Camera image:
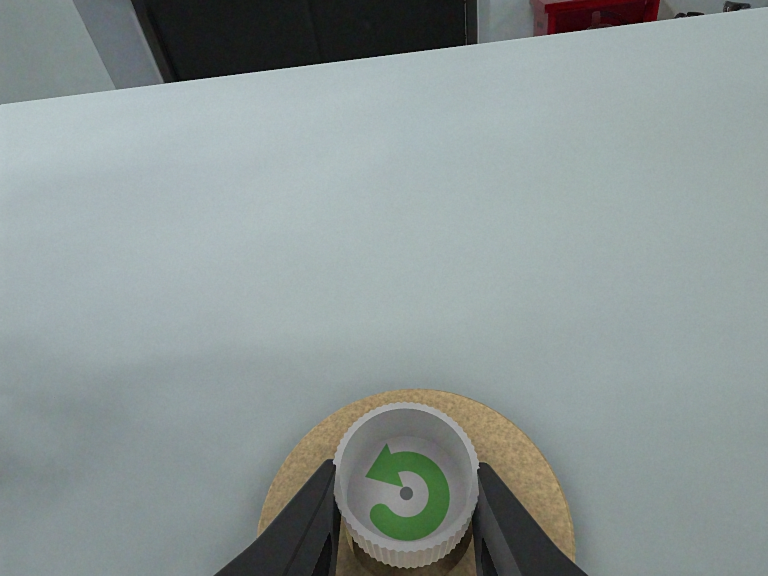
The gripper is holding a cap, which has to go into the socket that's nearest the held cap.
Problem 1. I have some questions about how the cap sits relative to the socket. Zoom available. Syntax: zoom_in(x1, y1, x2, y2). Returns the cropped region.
zoom_in(300, 336, 540, 576)
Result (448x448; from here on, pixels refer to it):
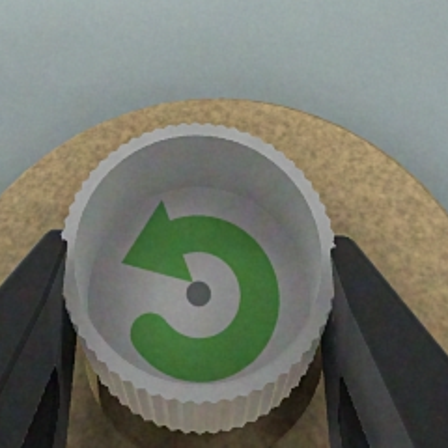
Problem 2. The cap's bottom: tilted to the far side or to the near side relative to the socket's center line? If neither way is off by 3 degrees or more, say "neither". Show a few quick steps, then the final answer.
If it were straight, the cap would be seen about 27° from end-on
It's seen about 18° from end-on
Its tail end leans 27 - 18 = 9° to the near side, so its bottom points to the far side
So: Far side
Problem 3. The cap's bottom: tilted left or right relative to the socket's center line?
Left
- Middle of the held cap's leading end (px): [198, 298]
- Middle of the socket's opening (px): [202, 330]
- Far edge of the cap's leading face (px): [174, 186]
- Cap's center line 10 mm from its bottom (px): [197, 270]
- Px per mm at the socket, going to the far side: 7.5
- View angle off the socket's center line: 25 degrees
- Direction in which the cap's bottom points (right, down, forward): [0.04, 0.67, 0.74]
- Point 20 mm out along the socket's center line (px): [186, 254]
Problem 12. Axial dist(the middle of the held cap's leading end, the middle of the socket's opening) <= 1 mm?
No
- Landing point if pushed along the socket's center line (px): [204, 328]
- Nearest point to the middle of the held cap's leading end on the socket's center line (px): [196, 300]
